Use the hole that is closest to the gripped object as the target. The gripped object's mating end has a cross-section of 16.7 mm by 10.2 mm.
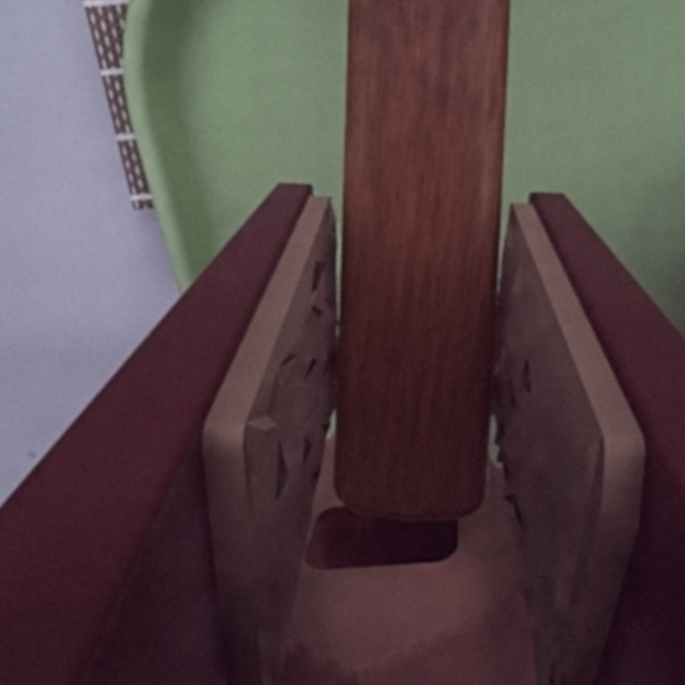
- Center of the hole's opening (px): (383, 532)
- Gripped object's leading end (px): (410, 506)
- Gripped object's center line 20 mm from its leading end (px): (416, 336)
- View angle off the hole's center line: 53°
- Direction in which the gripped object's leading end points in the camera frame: [-0.03, 0.97, 0.25]
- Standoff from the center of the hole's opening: 6.2 mm
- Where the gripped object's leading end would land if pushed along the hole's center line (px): (418, 550)
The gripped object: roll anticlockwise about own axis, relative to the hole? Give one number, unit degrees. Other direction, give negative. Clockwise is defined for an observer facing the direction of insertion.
+4
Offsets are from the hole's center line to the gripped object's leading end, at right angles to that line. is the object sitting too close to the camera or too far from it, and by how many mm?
too close to the camera, 4.7 mm
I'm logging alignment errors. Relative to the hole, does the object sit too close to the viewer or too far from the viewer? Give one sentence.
It sits too close to the viewer.
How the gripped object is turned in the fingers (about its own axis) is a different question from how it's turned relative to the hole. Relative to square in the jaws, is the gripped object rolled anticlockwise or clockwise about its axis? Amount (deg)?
1° clockwise
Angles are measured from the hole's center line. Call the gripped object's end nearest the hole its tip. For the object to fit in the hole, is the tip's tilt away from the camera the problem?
No
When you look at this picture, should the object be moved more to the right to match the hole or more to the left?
left
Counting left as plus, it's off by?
-3.7 mm
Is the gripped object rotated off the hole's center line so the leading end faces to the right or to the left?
Left
